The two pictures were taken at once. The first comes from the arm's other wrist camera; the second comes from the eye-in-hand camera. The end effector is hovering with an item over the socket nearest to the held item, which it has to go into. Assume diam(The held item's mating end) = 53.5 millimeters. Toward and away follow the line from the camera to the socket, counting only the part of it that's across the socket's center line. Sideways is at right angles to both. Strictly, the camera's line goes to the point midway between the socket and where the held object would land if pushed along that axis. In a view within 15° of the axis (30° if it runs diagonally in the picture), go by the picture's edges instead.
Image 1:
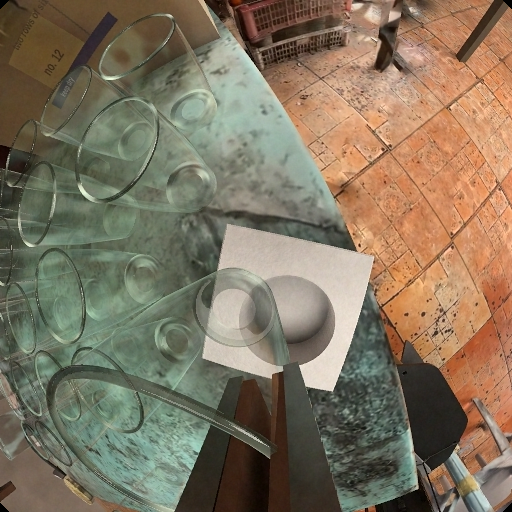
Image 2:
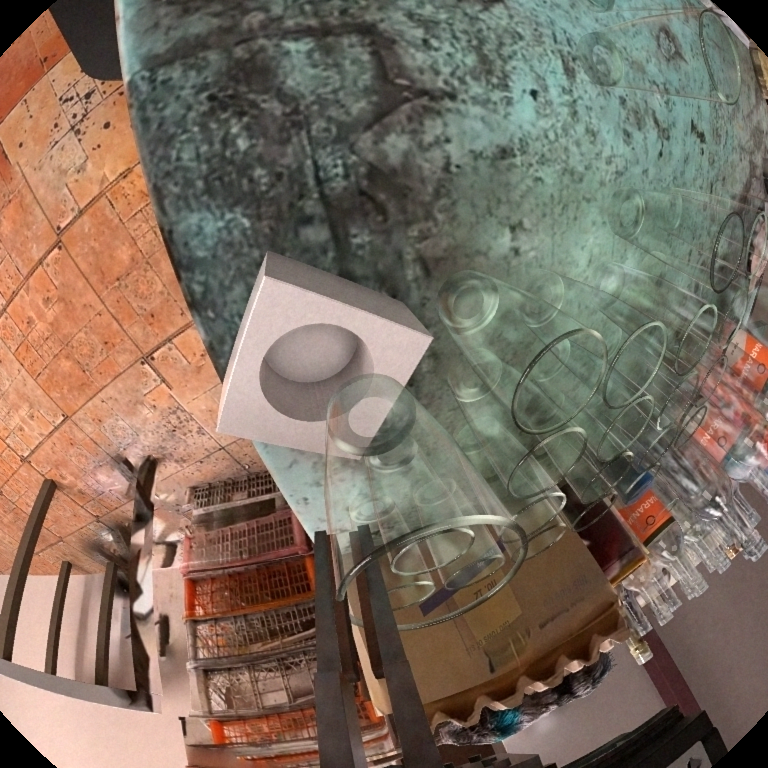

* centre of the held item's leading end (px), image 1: (235, 305)
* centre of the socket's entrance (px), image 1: (286, 323)
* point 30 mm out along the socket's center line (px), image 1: (282, 341)
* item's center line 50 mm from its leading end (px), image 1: (213, 351)
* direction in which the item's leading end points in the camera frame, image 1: [0.10, -0.18, 0.98]
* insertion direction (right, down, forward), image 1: [0.18, -0.03, 0.98]
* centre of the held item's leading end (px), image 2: (369, 412)
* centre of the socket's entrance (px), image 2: (317, 376)
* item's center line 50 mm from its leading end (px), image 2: (393, 472)
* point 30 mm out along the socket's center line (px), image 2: (325, 413)
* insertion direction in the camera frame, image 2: [-0.28, -0.56, 0.78]
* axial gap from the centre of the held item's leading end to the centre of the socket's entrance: 10.7 mm
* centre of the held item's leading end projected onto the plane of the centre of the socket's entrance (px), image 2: (364, 400)
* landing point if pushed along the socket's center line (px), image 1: (240, 301)
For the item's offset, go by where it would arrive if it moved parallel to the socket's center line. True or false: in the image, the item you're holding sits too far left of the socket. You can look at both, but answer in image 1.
True
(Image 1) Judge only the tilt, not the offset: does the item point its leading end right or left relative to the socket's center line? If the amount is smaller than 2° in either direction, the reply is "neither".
left
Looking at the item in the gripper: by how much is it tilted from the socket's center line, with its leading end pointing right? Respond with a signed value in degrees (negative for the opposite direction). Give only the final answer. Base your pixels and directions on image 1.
-8
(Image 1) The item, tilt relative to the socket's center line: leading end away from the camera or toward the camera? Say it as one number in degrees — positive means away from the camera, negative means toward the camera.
-5
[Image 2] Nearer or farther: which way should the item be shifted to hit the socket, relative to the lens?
Nearer
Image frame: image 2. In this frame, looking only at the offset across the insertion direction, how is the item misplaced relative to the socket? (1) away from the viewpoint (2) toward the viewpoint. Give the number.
1
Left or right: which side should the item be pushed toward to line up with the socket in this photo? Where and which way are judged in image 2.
left
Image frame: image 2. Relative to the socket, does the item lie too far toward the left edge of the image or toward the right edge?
It lies too far toward the right edge.
